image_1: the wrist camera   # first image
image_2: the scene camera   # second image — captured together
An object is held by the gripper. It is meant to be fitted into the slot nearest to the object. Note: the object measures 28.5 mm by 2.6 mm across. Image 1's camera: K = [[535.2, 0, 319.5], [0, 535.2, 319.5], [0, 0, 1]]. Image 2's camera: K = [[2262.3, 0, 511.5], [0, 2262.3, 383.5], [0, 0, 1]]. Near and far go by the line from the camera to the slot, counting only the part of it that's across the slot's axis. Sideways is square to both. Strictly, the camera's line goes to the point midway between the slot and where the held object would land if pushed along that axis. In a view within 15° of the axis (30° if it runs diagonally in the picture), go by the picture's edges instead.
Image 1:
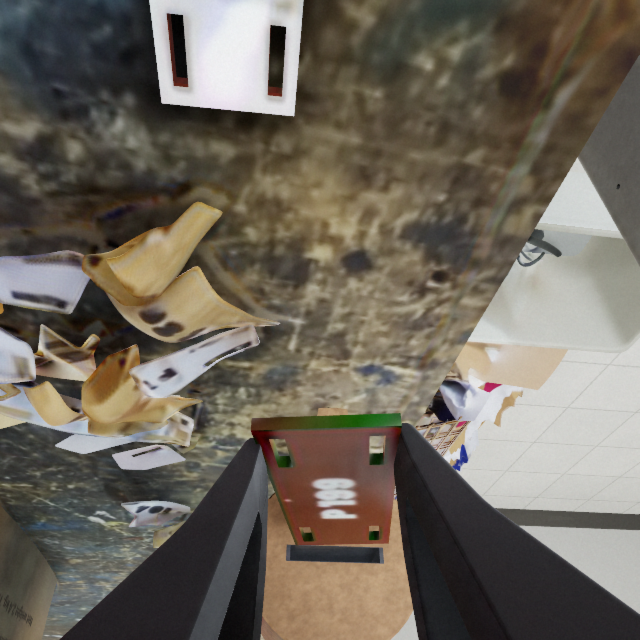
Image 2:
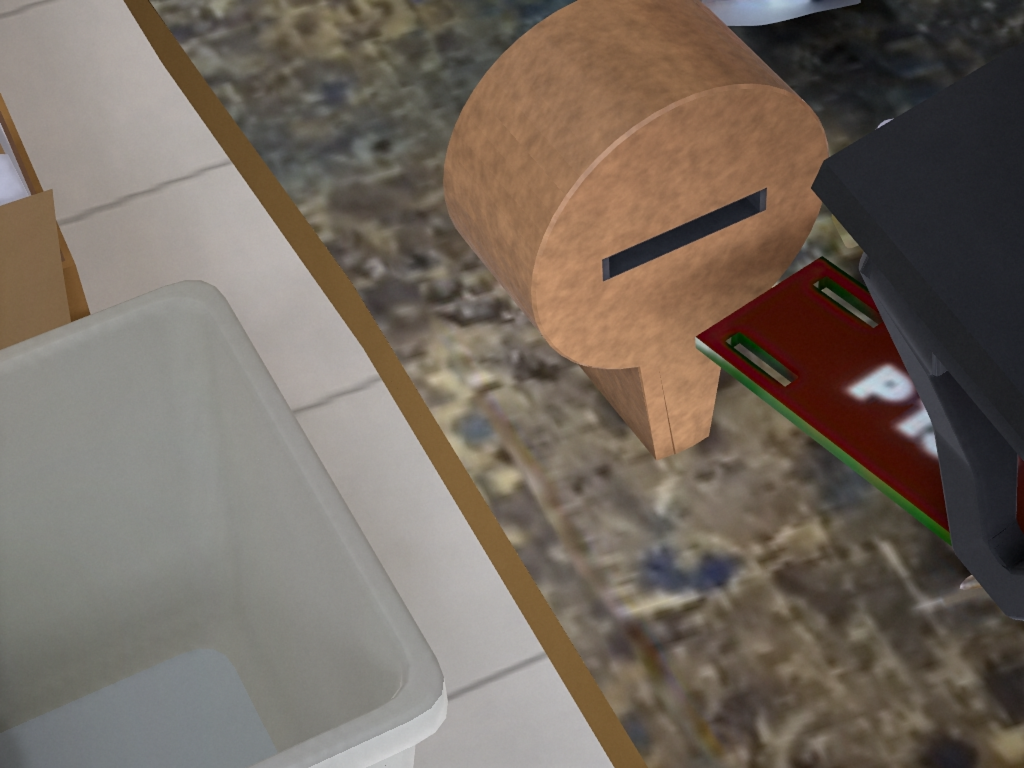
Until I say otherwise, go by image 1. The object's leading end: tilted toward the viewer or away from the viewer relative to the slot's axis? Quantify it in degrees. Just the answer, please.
6° away

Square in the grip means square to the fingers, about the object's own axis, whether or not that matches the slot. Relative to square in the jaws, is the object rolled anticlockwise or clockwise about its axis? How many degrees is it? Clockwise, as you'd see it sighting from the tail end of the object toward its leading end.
2° clockwise

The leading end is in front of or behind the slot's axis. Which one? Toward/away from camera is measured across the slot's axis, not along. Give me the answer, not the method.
in front

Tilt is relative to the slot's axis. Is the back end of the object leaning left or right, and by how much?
Left, 7°

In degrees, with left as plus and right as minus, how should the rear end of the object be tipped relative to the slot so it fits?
-7°
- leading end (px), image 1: (341, 540)
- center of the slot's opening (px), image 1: (335, 554)
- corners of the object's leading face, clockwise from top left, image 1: (295, 536), (388, 534), (388, 543), (295, 545)
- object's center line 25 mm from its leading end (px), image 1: (338, 514)
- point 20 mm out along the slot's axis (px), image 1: (342, 534)
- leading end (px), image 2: (759, 301)
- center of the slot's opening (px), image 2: (685, 234)
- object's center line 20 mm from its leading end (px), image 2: (843, 363)
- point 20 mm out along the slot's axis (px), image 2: (749, 304)
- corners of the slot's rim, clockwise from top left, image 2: (609, 257), (760, 191), (759, 211), (609, 277)
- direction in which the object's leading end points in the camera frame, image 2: [-0.62, -0.52, 0.59]
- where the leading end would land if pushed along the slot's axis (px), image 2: (687, 222)
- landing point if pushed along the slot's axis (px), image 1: (334, 561)

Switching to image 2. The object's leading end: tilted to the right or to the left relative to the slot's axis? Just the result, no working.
left

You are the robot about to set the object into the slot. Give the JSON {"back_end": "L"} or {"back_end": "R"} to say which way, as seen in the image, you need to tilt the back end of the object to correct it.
{"back_end": "L"}

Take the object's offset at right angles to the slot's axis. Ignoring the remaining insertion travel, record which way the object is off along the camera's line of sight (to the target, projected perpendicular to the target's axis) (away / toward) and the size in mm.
Toward, 2.0 mm

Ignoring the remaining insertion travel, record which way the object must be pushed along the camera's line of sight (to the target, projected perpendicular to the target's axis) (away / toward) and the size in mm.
Away, 2.0 mm
